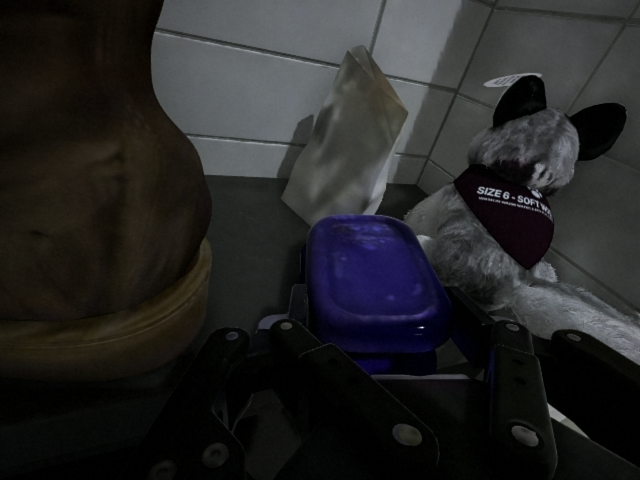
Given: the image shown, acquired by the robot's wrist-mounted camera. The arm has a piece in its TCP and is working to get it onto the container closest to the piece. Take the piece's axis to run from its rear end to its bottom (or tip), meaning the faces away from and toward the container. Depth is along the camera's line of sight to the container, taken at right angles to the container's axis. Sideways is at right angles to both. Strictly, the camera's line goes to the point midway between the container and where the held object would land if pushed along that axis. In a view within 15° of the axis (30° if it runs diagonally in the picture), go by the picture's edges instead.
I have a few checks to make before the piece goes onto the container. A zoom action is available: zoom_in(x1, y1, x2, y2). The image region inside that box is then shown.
zoom_in(210, 120, 570, 480)
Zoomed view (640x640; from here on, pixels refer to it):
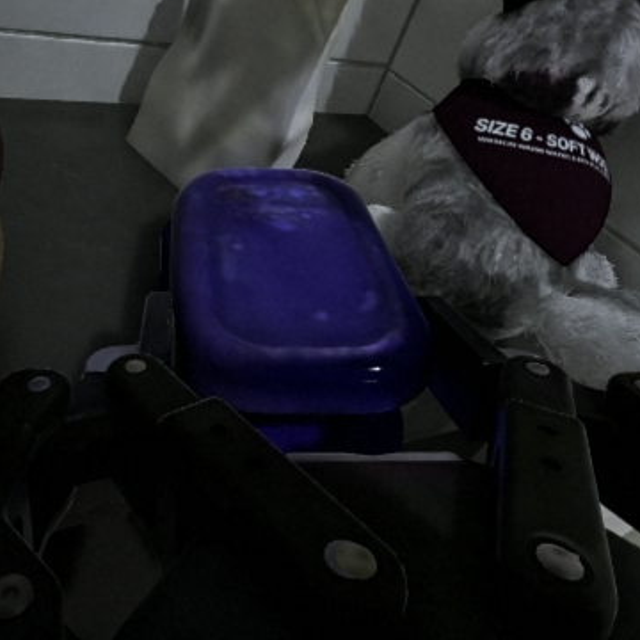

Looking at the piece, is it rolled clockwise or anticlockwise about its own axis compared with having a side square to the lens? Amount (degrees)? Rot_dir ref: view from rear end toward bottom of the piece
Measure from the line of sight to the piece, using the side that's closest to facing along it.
anticlockwise, 13 degrees

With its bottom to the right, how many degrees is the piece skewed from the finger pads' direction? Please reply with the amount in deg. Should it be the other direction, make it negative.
0

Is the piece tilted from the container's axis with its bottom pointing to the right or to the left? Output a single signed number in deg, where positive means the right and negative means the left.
12

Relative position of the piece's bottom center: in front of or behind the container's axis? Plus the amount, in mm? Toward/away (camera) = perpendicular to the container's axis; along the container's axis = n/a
behind, 4.6 mm

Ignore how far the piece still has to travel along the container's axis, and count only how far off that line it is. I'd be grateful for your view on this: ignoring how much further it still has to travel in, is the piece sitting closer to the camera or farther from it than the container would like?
farther

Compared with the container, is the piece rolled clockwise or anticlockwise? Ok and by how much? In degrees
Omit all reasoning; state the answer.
clockwise, 1 degree
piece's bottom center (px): (281, 270)
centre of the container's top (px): (267, 312)
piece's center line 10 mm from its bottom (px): (284, 245)
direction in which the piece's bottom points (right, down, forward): [-0.02, 0.84, 0.54]
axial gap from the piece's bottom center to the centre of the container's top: 14.8 mm
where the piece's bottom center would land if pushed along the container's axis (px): (268, 302)
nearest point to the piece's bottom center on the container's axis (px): (281, 280)
